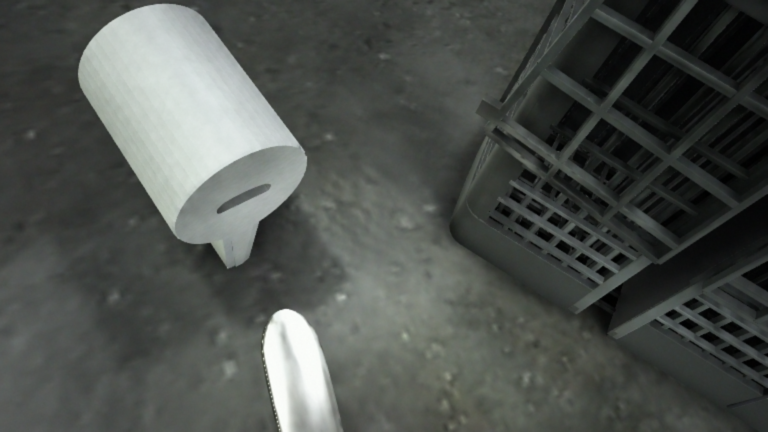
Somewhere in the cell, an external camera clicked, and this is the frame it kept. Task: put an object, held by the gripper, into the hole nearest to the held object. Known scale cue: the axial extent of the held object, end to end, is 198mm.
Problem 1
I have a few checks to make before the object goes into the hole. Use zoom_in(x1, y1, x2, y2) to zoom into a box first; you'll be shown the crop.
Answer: zoom_in(70, 62, 440, 432)
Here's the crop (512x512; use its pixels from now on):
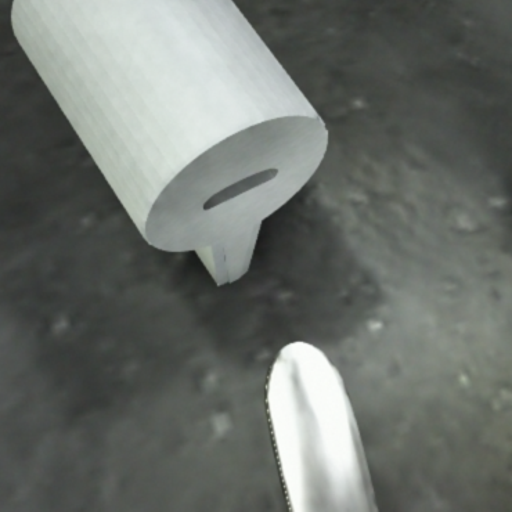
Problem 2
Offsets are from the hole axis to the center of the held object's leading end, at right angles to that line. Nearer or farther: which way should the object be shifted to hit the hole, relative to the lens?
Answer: Farther
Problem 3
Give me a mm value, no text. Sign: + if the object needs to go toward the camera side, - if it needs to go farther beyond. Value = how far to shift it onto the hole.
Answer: -4.9
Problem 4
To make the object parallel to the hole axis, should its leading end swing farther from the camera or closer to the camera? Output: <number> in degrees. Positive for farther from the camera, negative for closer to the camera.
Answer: -6
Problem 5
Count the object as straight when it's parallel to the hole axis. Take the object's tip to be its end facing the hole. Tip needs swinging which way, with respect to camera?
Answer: Toward the camera.
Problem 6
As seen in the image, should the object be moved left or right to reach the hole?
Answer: Right
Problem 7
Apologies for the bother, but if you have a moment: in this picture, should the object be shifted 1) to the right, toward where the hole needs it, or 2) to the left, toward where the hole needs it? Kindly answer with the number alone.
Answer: 1
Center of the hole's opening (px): (241, 186)
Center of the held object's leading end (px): (293, 344)
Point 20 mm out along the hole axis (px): (306, 280)
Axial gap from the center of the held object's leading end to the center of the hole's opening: 28.7 mm
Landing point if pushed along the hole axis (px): (196, 200)
